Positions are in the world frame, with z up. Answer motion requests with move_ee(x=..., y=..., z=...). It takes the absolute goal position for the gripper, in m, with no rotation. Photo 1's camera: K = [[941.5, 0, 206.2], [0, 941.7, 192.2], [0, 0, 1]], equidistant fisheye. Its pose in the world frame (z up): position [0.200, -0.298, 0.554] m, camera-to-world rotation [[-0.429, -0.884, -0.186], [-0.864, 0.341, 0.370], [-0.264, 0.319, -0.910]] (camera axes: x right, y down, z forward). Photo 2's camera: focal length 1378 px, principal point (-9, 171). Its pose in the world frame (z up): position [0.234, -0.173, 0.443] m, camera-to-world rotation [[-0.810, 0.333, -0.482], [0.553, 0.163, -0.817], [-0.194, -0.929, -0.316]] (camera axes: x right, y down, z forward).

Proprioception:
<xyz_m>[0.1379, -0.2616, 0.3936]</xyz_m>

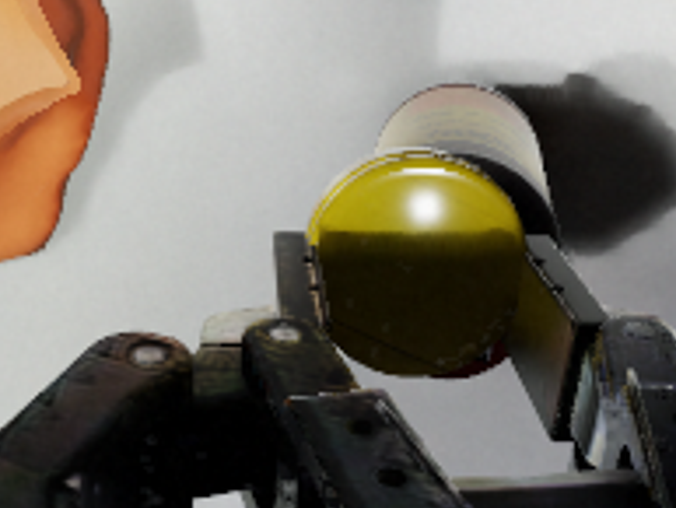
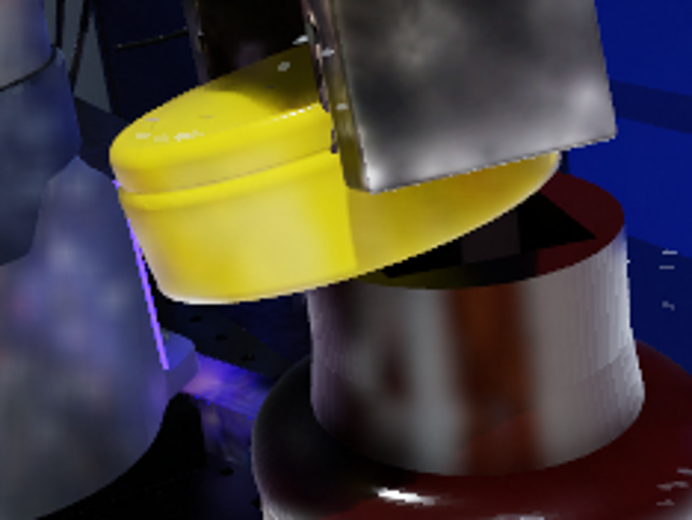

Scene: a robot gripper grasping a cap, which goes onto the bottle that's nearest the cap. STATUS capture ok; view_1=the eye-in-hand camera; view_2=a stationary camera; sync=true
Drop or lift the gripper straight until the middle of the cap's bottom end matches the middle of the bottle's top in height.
move_ee(x=0.1379, y=-0.2616, z=0.3861)
